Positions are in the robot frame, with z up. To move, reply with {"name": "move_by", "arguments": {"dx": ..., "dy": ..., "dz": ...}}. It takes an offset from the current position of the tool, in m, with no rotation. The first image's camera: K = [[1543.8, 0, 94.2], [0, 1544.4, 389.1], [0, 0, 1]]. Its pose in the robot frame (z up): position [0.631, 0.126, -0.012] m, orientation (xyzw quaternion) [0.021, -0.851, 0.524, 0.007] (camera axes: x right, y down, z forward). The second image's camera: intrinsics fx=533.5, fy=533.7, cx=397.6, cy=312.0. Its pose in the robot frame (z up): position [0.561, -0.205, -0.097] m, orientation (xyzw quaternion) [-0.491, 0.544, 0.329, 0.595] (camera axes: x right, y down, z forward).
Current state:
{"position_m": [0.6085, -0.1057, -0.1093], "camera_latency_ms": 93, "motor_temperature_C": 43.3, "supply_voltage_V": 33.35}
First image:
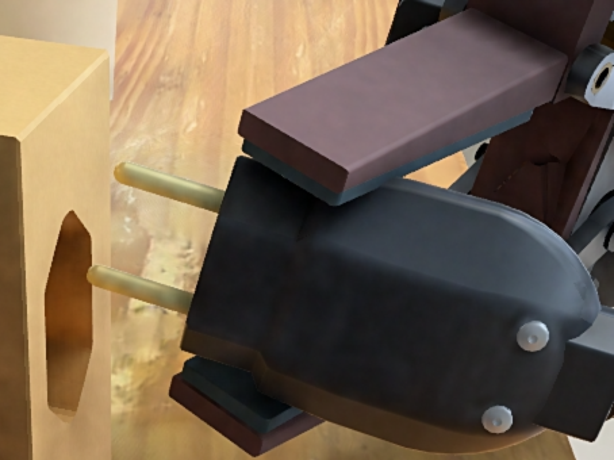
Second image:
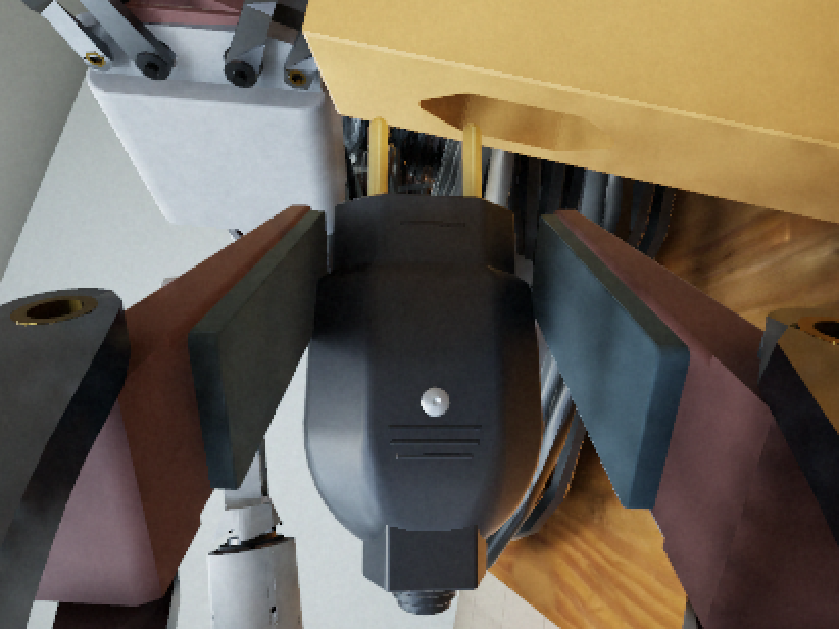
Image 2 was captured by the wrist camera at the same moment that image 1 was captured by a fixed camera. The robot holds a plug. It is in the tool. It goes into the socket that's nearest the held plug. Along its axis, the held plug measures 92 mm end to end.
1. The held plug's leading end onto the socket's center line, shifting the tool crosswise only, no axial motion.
{"name": "move_by", "arguments": {"dx": 0.0004, "dy": 0.0012, "dz": -0.0185}}
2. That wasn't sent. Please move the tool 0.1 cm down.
{"name": "move_by", "arguments": {"dx": 0.0000, "dy": 0.0000, "dz": -0.0010}}
